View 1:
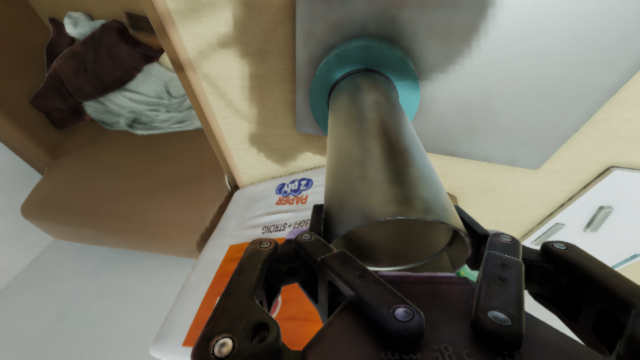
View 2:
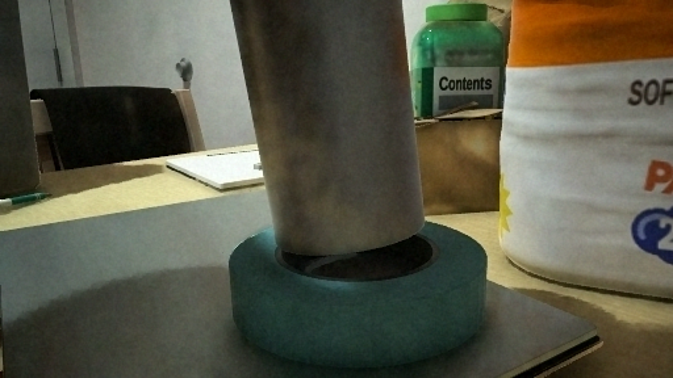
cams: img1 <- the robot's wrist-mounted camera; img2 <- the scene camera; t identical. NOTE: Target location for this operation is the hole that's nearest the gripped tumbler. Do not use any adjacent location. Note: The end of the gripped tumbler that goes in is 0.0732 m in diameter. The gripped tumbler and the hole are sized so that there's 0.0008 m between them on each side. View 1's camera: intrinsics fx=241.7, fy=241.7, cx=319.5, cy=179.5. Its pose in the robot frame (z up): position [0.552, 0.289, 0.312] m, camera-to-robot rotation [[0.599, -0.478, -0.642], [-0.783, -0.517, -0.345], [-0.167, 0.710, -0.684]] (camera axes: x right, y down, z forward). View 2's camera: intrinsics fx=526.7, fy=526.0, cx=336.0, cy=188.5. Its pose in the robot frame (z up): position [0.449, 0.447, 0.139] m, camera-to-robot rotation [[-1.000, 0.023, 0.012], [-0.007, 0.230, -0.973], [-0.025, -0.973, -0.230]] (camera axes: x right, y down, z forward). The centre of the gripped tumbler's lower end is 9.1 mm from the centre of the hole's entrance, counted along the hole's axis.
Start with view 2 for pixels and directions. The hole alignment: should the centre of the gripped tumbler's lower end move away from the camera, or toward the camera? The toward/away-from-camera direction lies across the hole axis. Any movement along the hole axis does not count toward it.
Away
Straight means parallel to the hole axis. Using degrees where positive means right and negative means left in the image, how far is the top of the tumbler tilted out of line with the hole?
-7°
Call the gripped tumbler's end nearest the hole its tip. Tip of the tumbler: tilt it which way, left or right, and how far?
7° to the left
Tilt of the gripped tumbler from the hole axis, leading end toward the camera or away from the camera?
Toward
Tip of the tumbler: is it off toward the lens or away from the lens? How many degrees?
Toward the lens, 4°
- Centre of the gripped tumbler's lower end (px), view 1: x=361, y=104
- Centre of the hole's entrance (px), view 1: x=362, y=104
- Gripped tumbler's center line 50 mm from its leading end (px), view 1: x=366, y=128
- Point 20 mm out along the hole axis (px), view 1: x=361, y=113
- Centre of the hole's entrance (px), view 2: x=356, y=248
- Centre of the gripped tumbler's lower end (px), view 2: x=350, y=233
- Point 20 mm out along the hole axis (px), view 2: x=356, y=210
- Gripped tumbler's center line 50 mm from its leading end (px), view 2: x=335, y=131
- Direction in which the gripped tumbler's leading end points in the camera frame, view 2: [0.15, 0.98, 0.15]
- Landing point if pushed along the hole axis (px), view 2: x=350, y=251
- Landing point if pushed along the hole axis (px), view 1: x=361, y=100
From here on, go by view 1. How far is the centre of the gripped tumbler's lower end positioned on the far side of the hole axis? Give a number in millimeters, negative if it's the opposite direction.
-4.3
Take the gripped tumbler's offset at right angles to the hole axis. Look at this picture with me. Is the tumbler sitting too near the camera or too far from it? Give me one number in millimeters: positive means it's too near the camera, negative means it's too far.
+4.3 mm
